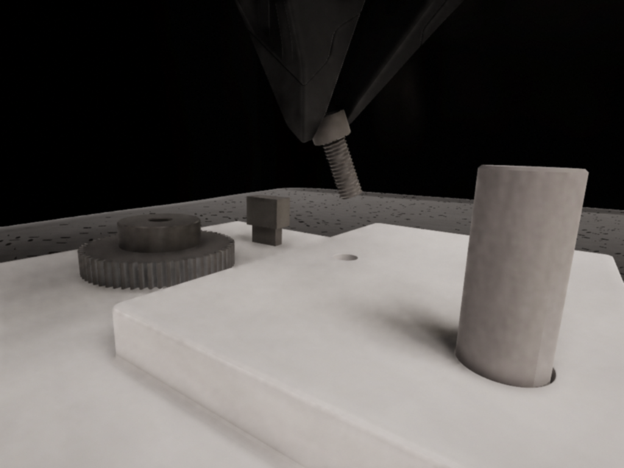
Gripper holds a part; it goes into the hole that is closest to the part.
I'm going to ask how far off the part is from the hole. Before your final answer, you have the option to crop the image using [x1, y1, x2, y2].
[280, 100, 490, 310]
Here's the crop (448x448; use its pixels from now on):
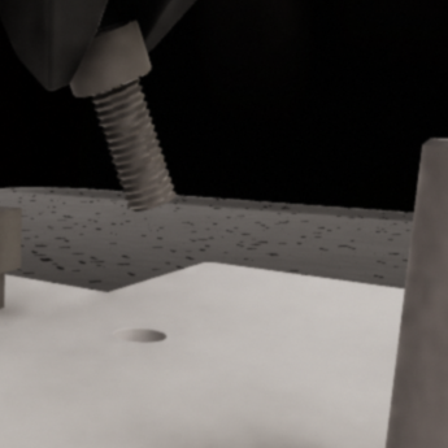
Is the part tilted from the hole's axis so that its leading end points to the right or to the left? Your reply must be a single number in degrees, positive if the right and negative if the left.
20.5
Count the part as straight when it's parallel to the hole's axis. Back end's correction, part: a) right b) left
a
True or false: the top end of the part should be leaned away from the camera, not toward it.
True
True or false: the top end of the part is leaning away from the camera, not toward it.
False
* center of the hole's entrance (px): (139, 334)
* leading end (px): (152, 201)
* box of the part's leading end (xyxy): [128, 191, 175, 212]
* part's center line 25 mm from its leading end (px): (103, 53)
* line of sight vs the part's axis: 74.6 deg
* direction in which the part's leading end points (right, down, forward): [0.34, 0.88, 0.33]
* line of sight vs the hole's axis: 74.6 deg
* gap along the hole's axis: 23.1 mm
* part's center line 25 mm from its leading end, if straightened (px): (160, 43)
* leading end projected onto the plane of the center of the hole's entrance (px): (145, 336)
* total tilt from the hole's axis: 22.9 deg
